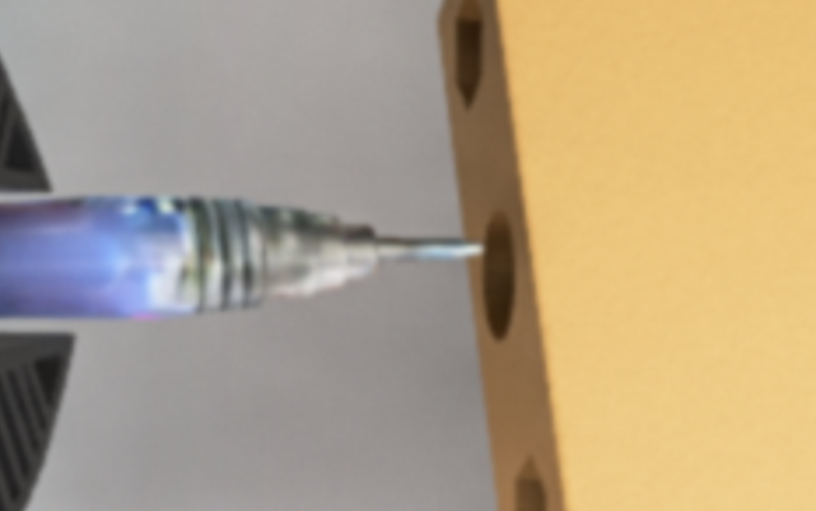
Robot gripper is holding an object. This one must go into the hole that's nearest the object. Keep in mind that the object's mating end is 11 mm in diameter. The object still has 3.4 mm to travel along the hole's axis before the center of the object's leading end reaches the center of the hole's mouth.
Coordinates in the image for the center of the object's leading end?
(483, 248)

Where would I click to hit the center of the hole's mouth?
(498, 275)

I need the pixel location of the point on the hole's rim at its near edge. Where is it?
(515, 276)

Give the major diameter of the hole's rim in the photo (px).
132

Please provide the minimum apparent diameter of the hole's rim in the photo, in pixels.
32

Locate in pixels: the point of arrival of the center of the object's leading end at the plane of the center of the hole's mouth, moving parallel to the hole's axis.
(516, 249)

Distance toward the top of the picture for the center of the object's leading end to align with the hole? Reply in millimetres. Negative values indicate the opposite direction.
-2.7

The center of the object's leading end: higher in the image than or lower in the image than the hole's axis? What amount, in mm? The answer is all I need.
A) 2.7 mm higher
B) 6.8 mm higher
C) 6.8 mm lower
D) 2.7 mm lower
A

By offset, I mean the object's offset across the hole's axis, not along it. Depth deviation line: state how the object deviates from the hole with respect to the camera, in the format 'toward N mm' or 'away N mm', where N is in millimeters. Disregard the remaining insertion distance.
toward 7.2 mm

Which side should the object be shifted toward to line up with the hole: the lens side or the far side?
the far side

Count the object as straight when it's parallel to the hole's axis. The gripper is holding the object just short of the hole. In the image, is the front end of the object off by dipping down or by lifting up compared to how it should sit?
up

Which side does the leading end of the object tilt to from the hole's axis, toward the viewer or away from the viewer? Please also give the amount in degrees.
2.7° away

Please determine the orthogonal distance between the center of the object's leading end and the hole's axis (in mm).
7.7
